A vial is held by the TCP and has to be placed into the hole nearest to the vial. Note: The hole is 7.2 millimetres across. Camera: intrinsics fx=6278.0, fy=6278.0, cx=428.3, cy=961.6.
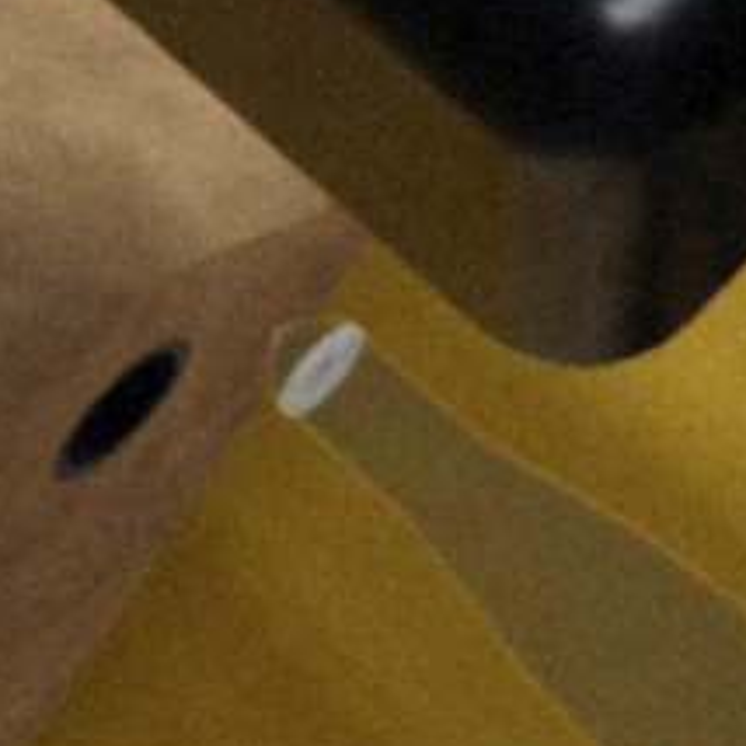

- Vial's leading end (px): (274, 327)
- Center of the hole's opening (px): (122, 409)
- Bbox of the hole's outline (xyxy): [67, 352, 176, 467]
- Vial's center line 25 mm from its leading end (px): (676, 684)
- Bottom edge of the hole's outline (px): (68, 466)
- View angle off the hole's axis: 74°
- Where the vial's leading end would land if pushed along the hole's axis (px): (210, 267)
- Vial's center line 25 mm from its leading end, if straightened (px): (664, 697)

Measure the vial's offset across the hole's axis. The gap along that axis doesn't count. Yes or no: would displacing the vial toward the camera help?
No

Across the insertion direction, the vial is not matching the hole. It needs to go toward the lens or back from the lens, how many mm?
Back from the lens, 6 mm.

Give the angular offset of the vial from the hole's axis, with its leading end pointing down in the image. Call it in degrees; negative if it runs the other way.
+2

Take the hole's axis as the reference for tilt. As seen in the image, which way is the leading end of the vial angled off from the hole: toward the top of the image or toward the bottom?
bottom

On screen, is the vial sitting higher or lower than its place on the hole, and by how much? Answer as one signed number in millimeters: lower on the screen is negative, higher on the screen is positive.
+8 mm

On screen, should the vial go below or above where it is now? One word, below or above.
below
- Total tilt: 2°
